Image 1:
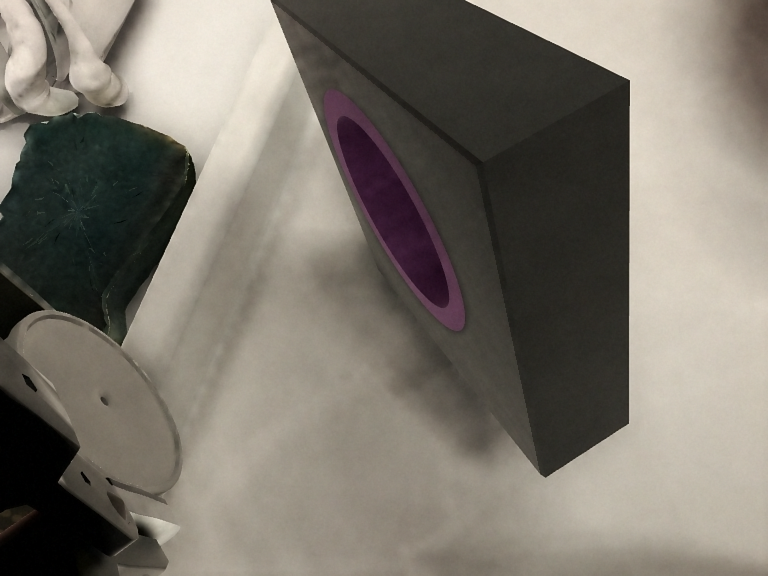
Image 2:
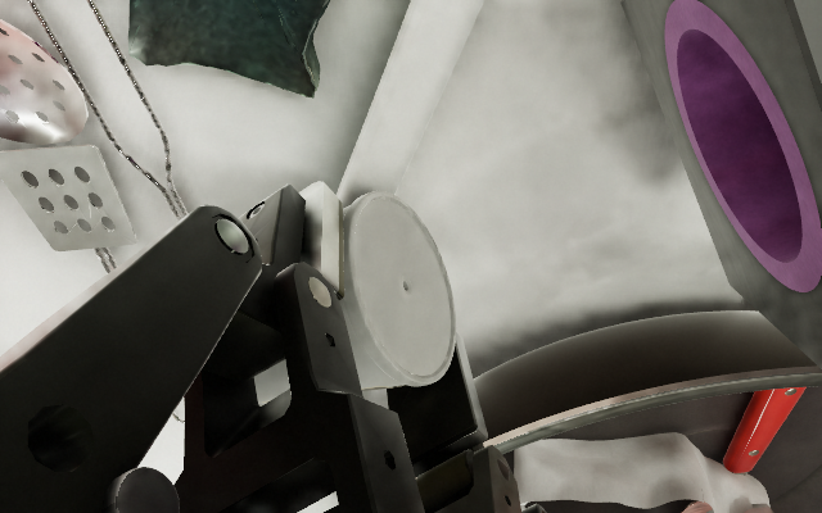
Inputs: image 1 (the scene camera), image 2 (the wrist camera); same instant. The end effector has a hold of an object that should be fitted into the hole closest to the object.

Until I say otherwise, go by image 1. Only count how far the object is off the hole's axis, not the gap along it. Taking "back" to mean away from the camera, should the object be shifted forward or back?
forward

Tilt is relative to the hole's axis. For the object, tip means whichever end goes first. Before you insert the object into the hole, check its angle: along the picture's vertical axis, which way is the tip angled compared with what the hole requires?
Up

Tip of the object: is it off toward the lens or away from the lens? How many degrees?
Toward the lens, 9°

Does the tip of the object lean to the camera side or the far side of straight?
It leans to the camera side, by 9°.

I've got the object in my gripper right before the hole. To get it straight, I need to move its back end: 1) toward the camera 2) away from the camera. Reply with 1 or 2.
1

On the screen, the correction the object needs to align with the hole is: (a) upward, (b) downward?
(a) upward

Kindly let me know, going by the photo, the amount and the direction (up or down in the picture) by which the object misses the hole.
Down, 4.5 mm

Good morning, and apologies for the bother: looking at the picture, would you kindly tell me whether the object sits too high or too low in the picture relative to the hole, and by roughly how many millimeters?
Too low, by 4.5 mm
